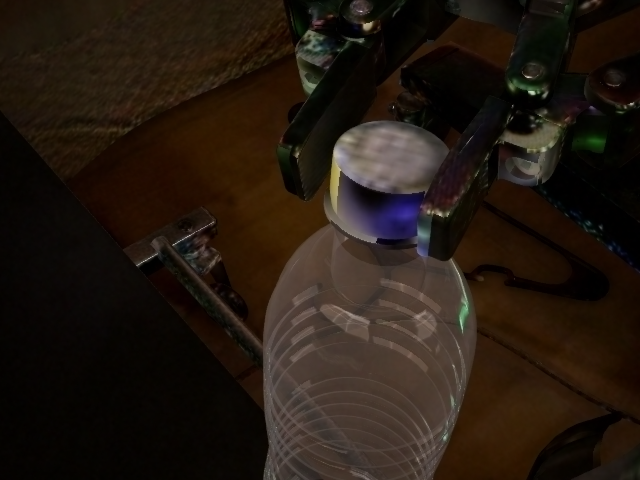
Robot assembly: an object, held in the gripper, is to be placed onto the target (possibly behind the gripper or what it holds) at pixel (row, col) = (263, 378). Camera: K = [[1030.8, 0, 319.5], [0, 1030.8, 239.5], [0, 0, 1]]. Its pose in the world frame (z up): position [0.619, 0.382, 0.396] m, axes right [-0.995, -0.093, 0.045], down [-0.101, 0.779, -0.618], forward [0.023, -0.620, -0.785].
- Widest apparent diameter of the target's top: 137 px
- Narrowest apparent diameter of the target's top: 108 px
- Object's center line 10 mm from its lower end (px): (390, 179)

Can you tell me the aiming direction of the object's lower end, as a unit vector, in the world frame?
[0.02, 0.17, -0.99]
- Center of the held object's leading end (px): (385, 209)

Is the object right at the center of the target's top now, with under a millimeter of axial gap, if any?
No
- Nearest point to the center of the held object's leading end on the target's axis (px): (384, 221)
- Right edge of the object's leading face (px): (448, 218)
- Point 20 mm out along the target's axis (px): (385, 216)
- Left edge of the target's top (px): (310, 253)
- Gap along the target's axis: 18.0 mm

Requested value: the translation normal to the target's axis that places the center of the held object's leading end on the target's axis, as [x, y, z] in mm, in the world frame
[0.1, 3.9, 0.0]
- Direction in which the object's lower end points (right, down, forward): [-0.08, 0.74, 0.67]

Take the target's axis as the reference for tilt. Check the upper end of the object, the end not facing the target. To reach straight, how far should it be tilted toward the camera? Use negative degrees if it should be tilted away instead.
10°

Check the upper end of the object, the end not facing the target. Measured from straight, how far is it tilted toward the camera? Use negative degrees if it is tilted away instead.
-10°

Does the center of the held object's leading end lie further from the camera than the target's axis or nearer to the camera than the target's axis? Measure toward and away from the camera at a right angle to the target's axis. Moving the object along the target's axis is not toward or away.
Further

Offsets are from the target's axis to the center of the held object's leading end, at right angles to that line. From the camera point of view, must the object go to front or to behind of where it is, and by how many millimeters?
To front, 3.9 mm
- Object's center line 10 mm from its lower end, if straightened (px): (389, 183)

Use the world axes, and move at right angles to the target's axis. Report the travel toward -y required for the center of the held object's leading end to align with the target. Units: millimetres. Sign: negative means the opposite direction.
-3.9

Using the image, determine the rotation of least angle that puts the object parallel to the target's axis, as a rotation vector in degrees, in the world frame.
[-10, 1, 0]
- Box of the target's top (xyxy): [309, 211, 446, 320]
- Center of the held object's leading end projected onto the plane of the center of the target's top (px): (379, 252)
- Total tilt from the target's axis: 10°
